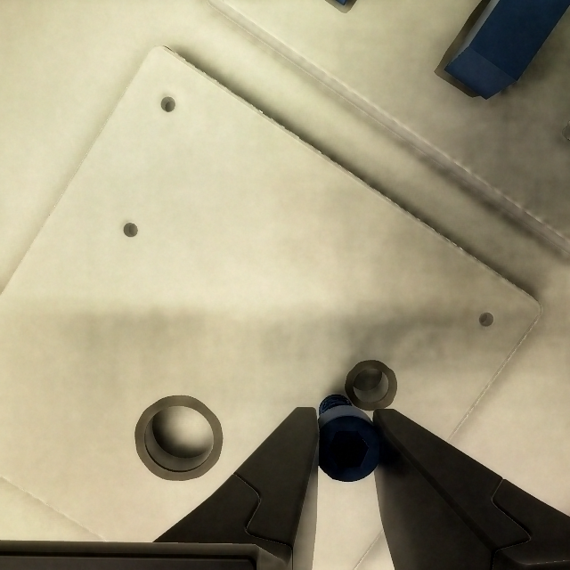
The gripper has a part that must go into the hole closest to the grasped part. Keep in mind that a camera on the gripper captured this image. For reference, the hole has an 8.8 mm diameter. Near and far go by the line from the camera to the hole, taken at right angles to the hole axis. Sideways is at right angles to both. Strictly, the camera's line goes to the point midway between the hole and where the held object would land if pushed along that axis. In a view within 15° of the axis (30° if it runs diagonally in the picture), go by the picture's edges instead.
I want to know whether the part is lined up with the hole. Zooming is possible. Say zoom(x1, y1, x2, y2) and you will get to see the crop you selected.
zoom(260, 340, 450, 530)
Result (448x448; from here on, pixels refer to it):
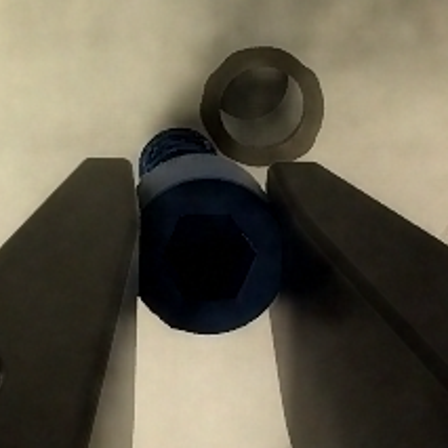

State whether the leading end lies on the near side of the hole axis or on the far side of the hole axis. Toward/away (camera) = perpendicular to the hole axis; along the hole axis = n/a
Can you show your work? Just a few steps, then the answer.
Leading end at [178, 166], hole at [262, 108]
Gap along the axis ≈ 2.3 mm
Pushed straight in, it lands at [176, 158]
Its miss has a component of 16.4 px to the far side
Scale that way ≈ 9.35 px/mm
Offset = 16.4 / 9.35 = 1.8 mm
Answer: Far side

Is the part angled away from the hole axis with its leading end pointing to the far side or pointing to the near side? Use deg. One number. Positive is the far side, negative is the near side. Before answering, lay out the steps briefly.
Leading end at [178, 166]
20 mm back along its center line: [197, 225]
If it were straight, that would be at [200, 247]
The difference has a component of 21.2 px to the near side
At about 11.16 px/mm, that's 21.2 / 11.16 = 1.9 mm
Its tail end leans asin(1.9 / 20) = 5° that way, so its leading end points to the far side
Answer: 5
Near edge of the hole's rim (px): [247, 69]
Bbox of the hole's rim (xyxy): [220, 66, 305, 149]
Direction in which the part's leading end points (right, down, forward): [0.01, -0.02, 1.00]
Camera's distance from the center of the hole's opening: 13.3 cm
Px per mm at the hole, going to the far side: 9.4
